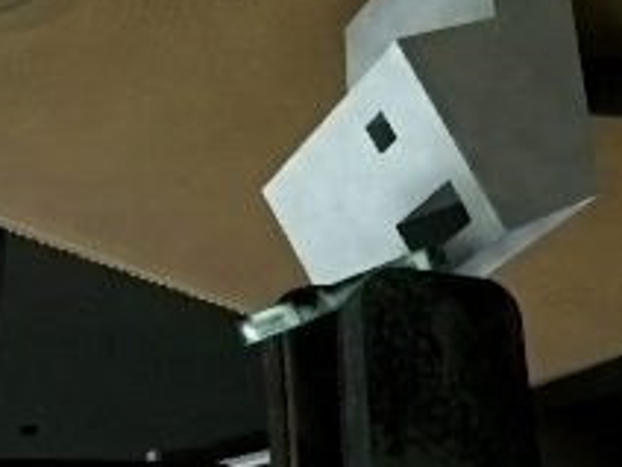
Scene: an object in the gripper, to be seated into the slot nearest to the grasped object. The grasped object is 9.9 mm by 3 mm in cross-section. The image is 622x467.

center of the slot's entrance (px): [432, 223]
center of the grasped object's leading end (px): [423, 261]
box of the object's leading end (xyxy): [398, 241, 449, 279]
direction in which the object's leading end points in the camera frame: [0.78, -0.33, 0.53]
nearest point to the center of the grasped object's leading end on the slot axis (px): [410, 231]
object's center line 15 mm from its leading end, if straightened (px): [336, 296]
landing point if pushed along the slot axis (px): [445, 252]

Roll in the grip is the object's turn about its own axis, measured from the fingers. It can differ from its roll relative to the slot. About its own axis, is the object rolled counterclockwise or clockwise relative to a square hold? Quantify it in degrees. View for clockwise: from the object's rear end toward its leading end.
clockwise, 11 degrees

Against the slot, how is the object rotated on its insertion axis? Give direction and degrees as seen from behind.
Clockwise 11°

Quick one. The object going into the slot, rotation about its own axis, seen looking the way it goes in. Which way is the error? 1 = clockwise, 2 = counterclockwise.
1

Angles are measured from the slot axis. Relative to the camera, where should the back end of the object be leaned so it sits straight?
Toward the camera

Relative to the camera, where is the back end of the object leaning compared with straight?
Away from the camera

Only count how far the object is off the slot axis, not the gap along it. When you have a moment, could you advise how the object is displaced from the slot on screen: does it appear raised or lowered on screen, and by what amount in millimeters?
Lowered, 4.0 mm
